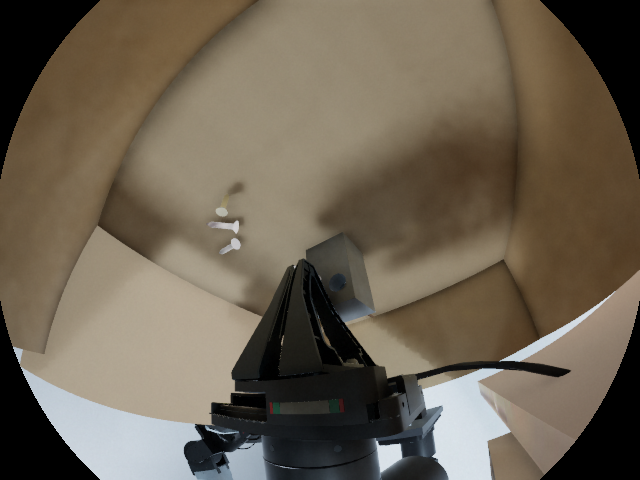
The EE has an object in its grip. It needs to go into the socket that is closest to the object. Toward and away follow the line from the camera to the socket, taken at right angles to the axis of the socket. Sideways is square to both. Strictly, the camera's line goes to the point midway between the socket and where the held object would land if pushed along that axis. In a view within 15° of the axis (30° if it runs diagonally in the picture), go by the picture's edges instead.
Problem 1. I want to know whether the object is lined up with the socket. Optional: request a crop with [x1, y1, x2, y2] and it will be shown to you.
[270, 220, 370, 320]
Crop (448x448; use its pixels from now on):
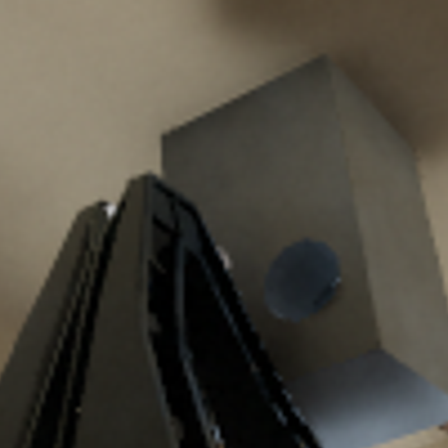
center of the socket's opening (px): (300, 279)
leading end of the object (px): (205, 273)
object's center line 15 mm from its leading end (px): (150, 236)
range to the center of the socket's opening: 15.7 cm
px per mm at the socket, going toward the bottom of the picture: 6.4
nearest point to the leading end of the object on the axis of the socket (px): (283, 266)
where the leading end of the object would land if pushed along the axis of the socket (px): (224, 285)
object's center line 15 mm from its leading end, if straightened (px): (148, 234)
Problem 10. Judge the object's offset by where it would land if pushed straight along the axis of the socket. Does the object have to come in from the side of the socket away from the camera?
Yes
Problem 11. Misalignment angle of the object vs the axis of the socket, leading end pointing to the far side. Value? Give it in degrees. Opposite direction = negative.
+2.1
